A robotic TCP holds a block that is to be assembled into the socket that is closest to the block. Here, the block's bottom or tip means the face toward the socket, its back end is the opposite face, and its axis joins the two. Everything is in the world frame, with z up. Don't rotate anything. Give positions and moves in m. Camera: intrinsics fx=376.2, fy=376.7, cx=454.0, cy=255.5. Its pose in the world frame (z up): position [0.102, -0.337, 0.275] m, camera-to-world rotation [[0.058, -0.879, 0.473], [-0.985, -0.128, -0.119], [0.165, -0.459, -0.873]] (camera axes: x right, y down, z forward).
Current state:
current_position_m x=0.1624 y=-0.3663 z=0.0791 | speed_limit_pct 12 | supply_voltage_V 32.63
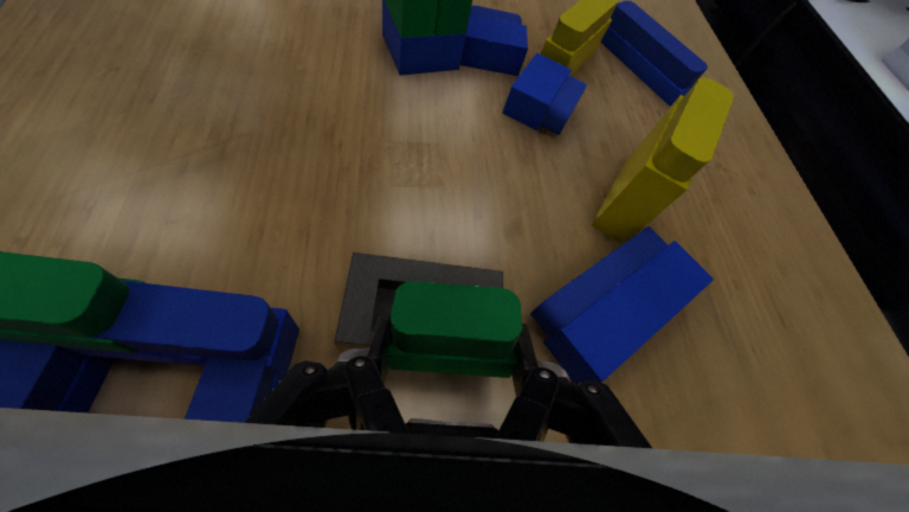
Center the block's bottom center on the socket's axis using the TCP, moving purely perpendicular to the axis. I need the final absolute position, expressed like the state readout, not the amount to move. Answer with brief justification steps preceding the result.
Now at x=0.1624 y=-0.3663 z=0.0791
Move by x=0.0215 y=0.0126 z=0.0000
x: 0.1624 + 0.0215 = 0.1839
y: -0.3663 + 0.0126 = -0.3537
z: 0.0791 + 0.0000 = 0.0791
Answer: x=0.1839 y=-0.3537 z=0.0791
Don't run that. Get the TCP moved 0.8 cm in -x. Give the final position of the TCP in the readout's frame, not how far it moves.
x=0.1544 y=-0.3663 z=0.0791
